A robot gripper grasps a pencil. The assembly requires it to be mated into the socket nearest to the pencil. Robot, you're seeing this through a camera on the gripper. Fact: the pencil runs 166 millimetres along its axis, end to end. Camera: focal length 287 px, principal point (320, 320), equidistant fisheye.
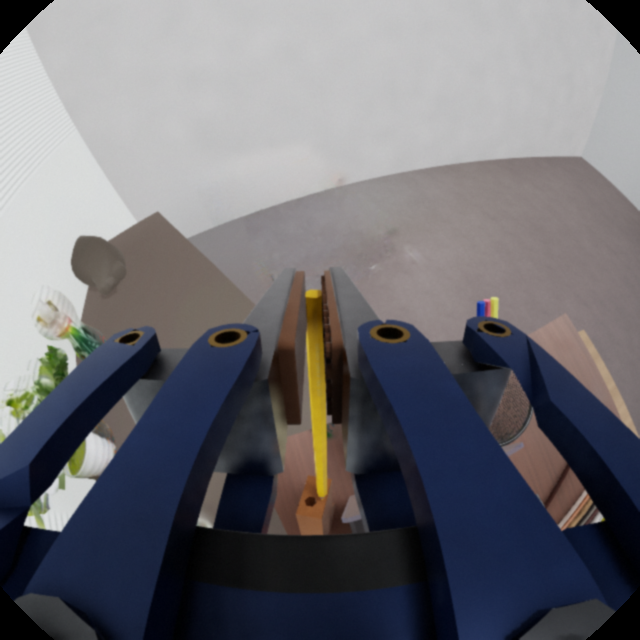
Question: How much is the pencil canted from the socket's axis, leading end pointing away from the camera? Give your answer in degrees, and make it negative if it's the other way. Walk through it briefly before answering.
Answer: If it were straight, the pencil would be seen about 28° from end-on
It's seen about 24° from end-on
Its rear end leans 28 - 24 = 4° closer to the camera, so its leading end points farther from the camera
Answer: 4
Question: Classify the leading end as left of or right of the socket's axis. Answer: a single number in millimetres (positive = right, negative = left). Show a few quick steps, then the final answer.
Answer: Leading end at (322, 499), socket at (310, 501)
Gap along the axis ≈ 2.1 mm
Pushed straight in, it lands at (322, 500)
Its miss has a component of 12.0 px right
Scale that way ≈ 1.33 px/mm
Offset = 12.0 / 1.33 = 9.0 mm
Answer: 9.0
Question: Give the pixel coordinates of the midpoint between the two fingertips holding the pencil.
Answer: (313, 299)
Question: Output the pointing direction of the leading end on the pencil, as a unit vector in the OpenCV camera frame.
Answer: [0.03, 0.86, 0.51]
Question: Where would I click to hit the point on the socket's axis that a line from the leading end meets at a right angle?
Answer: (310, 500)
